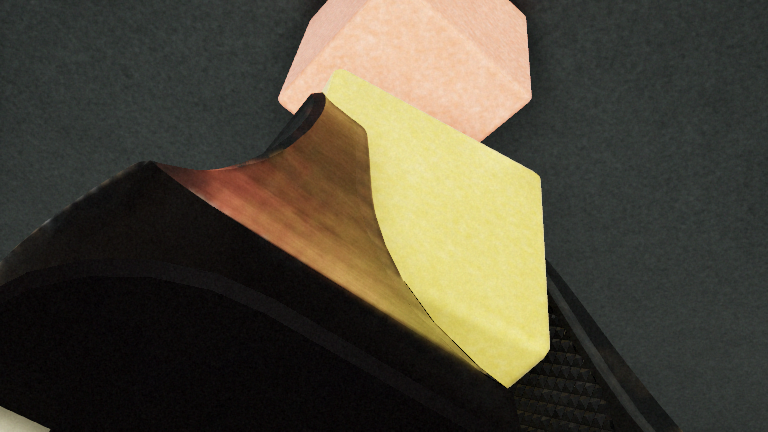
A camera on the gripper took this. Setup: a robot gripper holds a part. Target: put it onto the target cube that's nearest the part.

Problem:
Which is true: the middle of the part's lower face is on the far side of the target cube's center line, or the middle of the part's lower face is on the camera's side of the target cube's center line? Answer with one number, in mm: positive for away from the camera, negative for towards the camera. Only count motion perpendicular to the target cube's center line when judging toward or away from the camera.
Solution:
-0.3
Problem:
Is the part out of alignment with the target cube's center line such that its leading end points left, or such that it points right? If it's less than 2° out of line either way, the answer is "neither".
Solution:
neither
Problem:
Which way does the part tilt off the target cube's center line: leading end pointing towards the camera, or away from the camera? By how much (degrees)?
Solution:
1.0° towards
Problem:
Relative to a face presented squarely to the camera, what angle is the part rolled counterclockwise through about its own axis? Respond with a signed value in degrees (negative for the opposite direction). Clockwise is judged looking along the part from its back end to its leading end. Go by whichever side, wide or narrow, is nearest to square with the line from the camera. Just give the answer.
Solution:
-20.5
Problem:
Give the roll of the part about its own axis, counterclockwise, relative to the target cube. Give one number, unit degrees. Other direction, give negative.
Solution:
12.0
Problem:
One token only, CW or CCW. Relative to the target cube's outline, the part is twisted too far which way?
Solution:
CCW
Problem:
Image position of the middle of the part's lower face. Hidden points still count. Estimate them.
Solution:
(387, 196)
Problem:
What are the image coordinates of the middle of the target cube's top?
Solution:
(401, 102)
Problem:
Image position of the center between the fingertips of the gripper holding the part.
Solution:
(382, 225)
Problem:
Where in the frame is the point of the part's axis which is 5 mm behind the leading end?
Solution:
(383, 217)
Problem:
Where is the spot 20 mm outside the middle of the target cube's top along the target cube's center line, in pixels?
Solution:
(389, 164)
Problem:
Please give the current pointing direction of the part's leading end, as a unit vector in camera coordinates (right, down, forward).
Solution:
[0.12, -0.64, 0.76]
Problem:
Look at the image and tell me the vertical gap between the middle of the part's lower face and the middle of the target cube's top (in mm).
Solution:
29.1
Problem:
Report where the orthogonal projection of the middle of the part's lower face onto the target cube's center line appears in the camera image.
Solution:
(382, 197)
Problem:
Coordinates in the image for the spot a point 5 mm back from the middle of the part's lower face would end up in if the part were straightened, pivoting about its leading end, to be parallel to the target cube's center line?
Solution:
(383, 217)
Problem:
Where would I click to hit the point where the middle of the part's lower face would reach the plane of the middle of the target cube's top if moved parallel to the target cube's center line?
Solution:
(404, 101)
